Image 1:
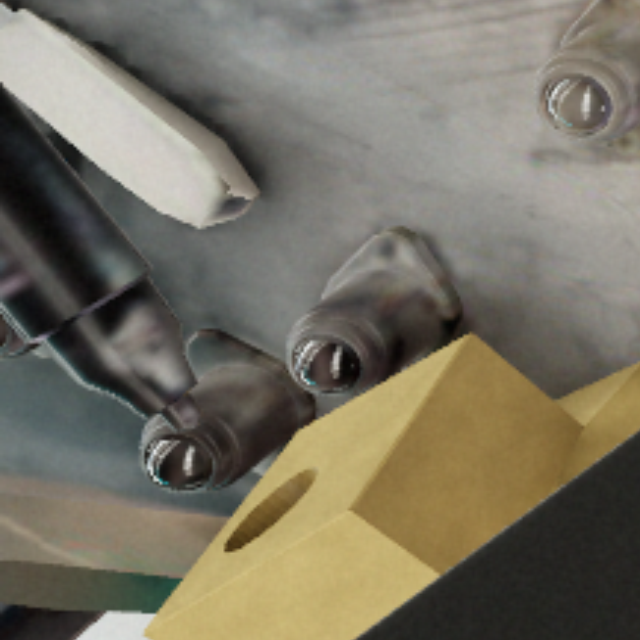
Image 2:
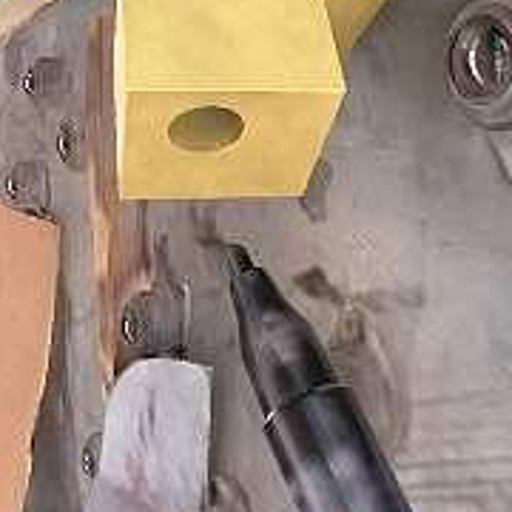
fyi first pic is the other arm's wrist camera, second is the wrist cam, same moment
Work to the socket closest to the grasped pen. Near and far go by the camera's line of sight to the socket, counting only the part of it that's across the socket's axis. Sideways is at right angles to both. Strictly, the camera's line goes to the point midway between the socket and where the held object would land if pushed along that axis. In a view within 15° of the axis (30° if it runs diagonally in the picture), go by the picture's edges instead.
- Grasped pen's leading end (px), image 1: (194, 428)
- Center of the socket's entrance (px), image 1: (272, 508)
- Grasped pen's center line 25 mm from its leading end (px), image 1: (110, 327)
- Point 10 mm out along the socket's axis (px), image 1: (232, 480)
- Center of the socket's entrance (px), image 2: (206, 130)
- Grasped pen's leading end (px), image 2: (231, 245)
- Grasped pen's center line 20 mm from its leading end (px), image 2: (280, 350)
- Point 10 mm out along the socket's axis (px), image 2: (211, 176)
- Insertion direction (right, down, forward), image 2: [-0.13, -0.89, 0.43]
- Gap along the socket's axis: 22.9 mm
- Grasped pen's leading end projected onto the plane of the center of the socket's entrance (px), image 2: (217, 133)
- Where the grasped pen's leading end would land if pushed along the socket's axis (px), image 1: (286, 493)
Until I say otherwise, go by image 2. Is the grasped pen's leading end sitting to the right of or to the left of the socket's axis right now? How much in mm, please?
2.0 mm right
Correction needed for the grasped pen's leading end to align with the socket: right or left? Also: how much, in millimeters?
2.0 mm left
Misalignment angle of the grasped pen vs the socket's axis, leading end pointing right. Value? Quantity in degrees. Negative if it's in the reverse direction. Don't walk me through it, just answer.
-15
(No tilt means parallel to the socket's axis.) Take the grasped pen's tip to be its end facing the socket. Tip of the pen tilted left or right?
Left
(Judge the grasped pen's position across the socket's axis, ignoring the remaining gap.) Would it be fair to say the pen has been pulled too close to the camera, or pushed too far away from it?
pushed
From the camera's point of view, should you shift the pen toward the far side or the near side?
The near side
